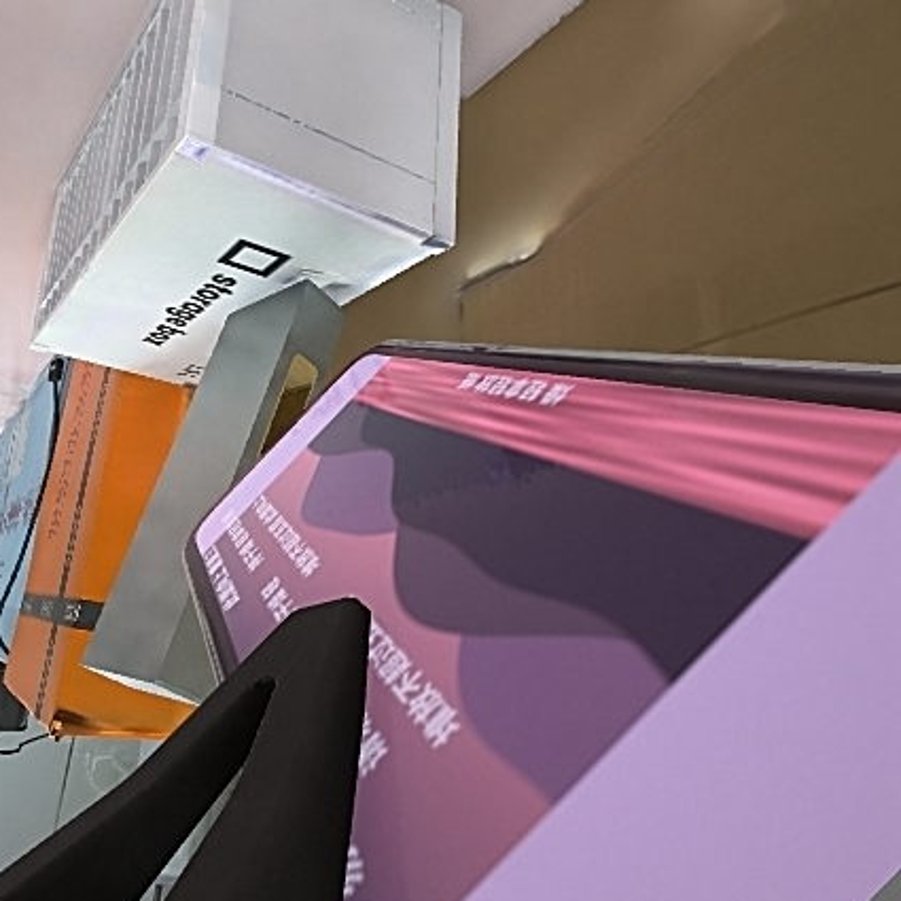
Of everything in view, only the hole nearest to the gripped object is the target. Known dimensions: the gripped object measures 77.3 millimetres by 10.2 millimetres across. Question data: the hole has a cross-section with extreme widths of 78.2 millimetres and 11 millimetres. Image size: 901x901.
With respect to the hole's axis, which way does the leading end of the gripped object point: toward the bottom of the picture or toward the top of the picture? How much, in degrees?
12° up
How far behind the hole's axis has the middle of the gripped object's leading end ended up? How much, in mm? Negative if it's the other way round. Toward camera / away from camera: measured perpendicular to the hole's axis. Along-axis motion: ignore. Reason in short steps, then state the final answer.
Leading end at (285, 451), hole at (269, 466)
Gap along the axis ≈ 43.5 mm
Pushed straight in, it lands at (196, 468)
Its miss has a component of 72.4 px toward the viewer
Scale that way ≈ 2.39 px/mm
Offset = 72.4 / 2.39 = 30.3 mm
Final answer: -30.3
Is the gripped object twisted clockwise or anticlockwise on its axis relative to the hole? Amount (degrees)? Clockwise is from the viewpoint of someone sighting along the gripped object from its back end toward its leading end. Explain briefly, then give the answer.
Across its leading end, its midline runs from (209, 532) to (362, 371)
Matched to the hole, that would run from (227, 545) to (345, 356)
So it's rolled about 12° clockwise
Final answer: 12° clockwise
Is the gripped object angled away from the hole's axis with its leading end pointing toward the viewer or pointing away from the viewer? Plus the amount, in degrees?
30° away
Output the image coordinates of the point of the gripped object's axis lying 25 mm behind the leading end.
(309, 469)
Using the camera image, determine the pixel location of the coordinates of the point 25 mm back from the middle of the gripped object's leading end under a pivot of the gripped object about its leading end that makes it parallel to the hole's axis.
(353, 439)
